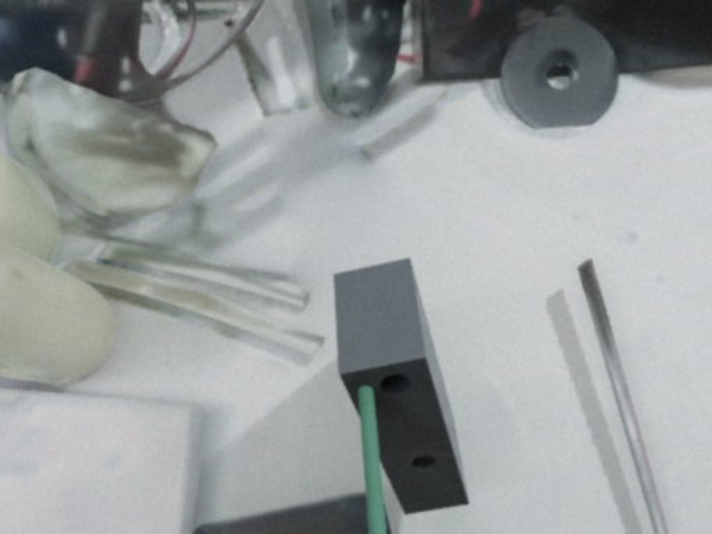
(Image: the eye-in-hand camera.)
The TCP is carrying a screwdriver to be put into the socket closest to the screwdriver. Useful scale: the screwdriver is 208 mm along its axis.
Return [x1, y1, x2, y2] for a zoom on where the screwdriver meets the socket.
[270, 330, 430, 490]
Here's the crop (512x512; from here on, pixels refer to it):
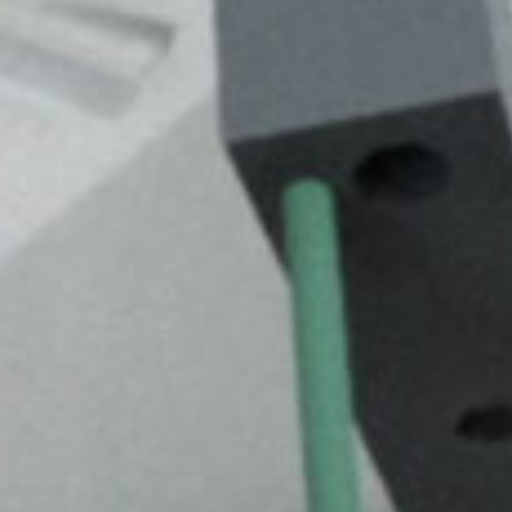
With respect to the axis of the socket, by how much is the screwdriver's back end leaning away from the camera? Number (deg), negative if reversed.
1
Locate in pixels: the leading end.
(308, 194)
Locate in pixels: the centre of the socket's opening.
(402, 176)
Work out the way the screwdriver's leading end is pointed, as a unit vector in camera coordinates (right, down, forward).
[-0.06, -0.73, 0.68]
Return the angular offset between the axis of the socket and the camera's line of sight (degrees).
56
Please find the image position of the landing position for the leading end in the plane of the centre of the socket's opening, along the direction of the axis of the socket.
(307, 189)
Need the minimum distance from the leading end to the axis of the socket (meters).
0.0090
